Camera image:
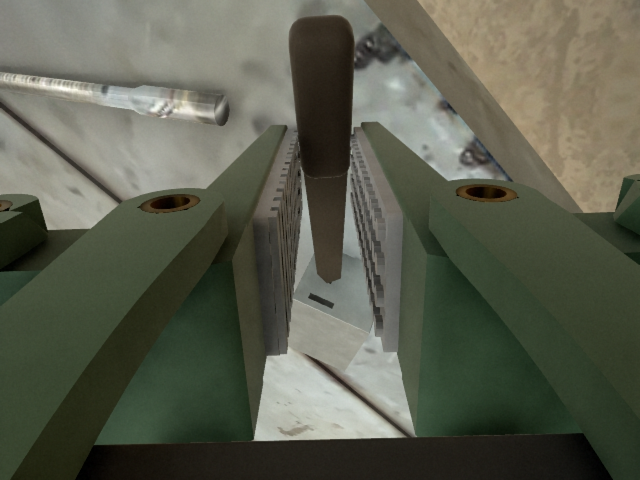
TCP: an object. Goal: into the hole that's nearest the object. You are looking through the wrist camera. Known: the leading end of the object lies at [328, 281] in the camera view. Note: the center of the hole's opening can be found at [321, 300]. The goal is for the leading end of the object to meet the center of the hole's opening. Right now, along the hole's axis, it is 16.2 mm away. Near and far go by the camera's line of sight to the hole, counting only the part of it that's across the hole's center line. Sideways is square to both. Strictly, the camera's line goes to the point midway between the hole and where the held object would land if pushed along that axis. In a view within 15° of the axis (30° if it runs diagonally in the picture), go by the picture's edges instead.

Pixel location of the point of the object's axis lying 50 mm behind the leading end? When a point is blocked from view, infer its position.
[326, 218]

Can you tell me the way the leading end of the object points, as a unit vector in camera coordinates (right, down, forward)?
[0.03, 0.51, 0.86]

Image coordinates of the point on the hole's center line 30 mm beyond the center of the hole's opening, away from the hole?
[338, 261]

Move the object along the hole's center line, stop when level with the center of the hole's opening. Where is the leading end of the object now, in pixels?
[319, 301]

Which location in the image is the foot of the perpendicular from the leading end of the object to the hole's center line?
[330, 280]

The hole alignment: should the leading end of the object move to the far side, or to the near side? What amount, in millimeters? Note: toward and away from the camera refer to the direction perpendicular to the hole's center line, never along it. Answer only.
Far side, 1 mm

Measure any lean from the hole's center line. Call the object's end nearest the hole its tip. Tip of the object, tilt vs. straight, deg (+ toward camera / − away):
-15°

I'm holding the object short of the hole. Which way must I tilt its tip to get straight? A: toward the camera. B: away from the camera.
A

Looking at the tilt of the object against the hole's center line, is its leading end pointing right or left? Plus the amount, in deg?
Right, 11°

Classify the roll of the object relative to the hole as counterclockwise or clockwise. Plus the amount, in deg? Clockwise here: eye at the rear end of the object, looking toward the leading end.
Counterclockwise, 25°
